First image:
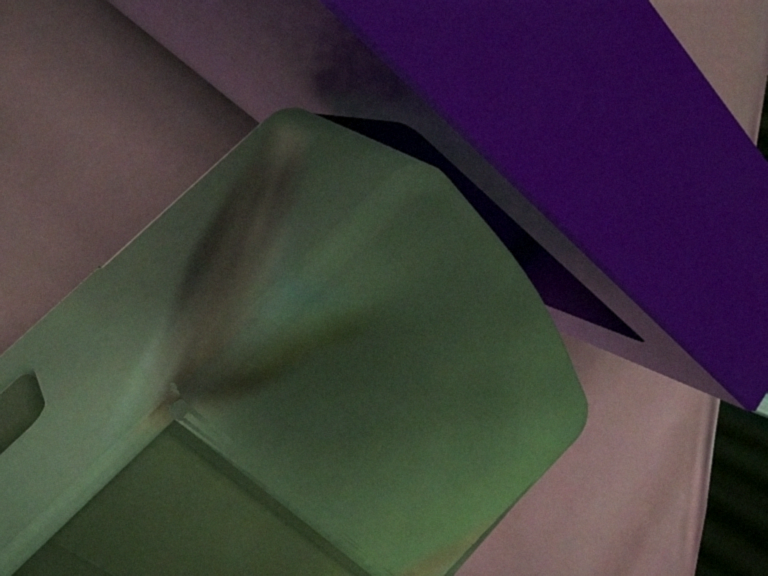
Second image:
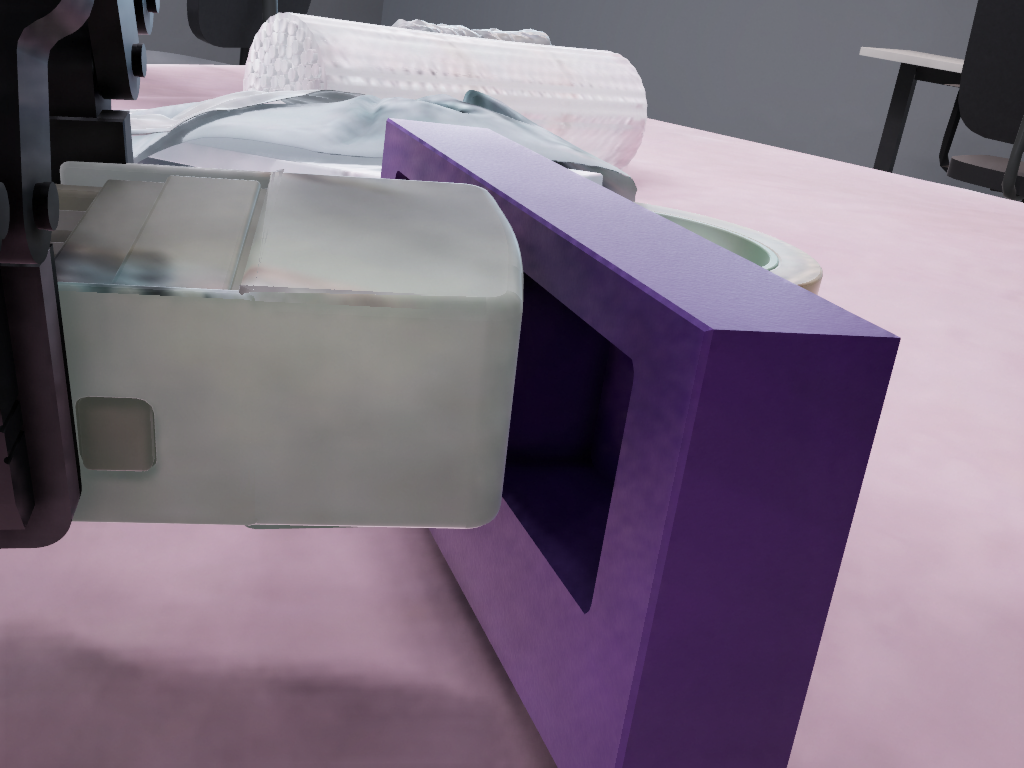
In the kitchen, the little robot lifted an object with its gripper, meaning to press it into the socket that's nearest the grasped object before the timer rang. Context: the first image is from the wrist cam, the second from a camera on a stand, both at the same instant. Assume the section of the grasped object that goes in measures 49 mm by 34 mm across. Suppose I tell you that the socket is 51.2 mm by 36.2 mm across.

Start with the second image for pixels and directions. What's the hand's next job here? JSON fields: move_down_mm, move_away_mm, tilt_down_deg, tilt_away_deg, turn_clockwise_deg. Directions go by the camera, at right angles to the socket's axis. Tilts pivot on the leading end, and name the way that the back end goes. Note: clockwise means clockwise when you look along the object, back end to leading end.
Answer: {"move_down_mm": 11.1, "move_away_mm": -1.8, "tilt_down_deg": 1, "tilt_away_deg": -12, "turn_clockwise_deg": -8}
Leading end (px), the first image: (459,246)
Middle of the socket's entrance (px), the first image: (465,225)
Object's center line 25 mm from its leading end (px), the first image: (321,382)
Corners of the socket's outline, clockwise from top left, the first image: (288,110), (408,123), (650,345), (499,287)
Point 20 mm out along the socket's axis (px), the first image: (389,340)
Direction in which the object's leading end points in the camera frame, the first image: [0.71, -0.69, 0.13]
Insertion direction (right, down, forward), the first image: [0.56, -0.83, 0.08]
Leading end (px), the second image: (509,344)
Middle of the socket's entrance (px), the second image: (543,420)
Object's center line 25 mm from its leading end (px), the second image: (338,337)
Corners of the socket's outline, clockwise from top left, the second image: (506,257), (636,363), (588,619), (477,461)
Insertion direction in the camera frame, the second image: [0.94, 0.02, 0.35]
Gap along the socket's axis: 5.0 mm
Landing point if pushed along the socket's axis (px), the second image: (540,345)
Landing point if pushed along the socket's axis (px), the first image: (480,215)
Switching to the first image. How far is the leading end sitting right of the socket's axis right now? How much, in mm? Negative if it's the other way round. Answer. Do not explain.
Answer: +0.9
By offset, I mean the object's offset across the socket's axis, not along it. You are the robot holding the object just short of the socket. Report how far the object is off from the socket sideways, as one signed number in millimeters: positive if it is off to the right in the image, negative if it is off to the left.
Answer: +0.9 mm
